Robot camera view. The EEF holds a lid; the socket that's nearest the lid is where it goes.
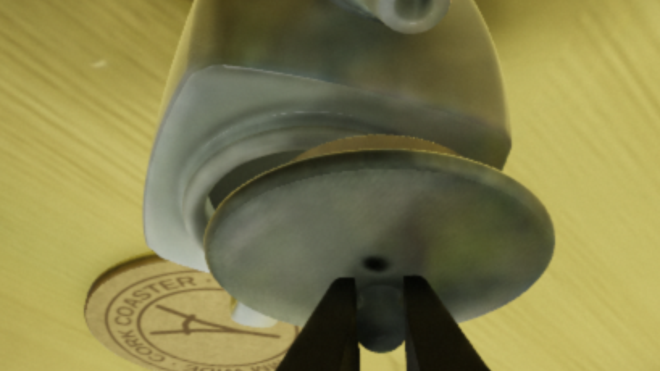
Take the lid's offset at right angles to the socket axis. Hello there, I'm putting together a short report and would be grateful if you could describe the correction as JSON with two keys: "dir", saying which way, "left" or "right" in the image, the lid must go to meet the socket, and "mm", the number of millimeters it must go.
{"dir": "left", "mm": 10.8}
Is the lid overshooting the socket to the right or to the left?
right
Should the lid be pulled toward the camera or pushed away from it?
pushed
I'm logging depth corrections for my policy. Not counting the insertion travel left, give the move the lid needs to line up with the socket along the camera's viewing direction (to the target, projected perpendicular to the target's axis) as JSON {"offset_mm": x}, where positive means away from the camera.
{"offset_mm": 11.4}
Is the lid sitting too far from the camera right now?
No
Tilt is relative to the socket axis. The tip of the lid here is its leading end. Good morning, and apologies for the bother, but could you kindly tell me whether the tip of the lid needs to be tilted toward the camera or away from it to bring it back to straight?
Away
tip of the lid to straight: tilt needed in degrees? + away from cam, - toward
+5°
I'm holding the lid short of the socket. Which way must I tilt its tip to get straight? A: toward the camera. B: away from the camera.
B
